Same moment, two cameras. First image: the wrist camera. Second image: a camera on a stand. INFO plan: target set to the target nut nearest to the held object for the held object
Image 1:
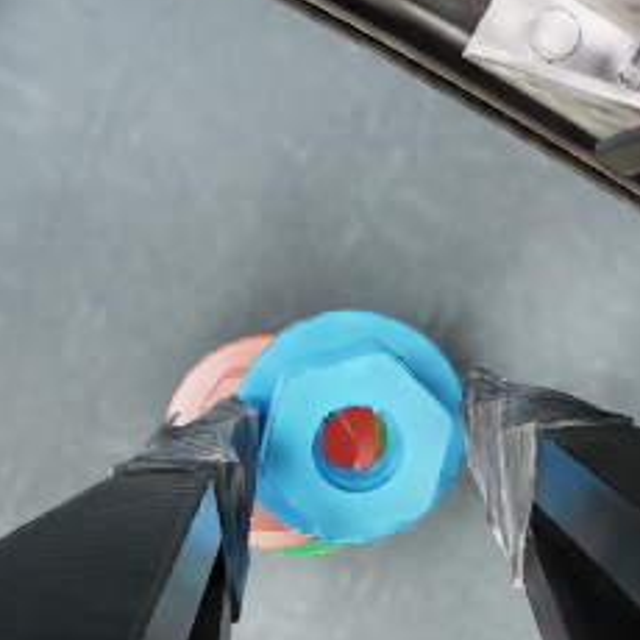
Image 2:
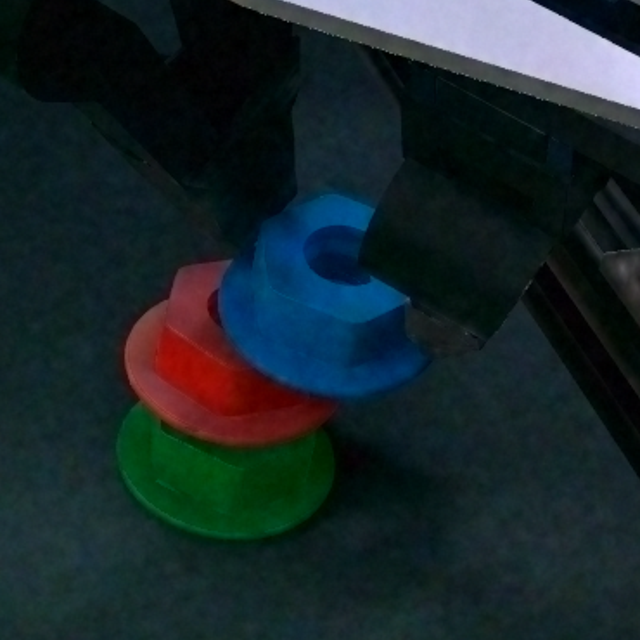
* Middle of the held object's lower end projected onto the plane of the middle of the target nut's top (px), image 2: (326, 334)
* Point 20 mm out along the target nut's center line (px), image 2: (268, 209)
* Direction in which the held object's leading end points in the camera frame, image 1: [-0.01, -0.16, 0.99]
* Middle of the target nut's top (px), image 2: (248, 309)
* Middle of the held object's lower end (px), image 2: (331, 314)
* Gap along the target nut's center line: 4 mm
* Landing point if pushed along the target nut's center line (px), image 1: (347, 422)
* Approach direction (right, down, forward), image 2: [-0.25, 0.74, 0.63]
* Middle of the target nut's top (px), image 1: (270, 455)
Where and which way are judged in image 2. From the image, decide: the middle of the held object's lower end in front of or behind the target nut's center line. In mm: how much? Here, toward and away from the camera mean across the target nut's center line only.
2 mm in front
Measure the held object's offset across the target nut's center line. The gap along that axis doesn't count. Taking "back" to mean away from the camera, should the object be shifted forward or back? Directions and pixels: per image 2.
back
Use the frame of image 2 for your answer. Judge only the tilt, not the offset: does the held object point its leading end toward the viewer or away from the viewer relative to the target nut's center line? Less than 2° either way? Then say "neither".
Away
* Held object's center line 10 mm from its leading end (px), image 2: (342, 268)
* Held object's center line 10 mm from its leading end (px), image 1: (356, 443)
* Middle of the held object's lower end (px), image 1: (349, 426)
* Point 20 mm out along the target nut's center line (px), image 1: (268, 482)
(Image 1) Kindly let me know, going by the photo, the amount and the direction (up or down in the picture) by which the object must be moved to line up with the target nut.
Down, 5 mm
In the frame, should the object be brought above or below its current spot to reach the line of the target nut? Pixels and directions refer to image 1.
Below
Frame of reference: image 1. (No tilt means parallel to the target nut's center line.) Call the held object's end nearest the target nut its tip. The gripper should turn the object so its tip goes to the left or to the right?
So the tip goes to the right.
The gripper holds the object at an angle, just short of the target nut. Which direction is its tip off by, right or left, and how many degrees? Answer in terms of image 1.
Left, 1.7 degrees
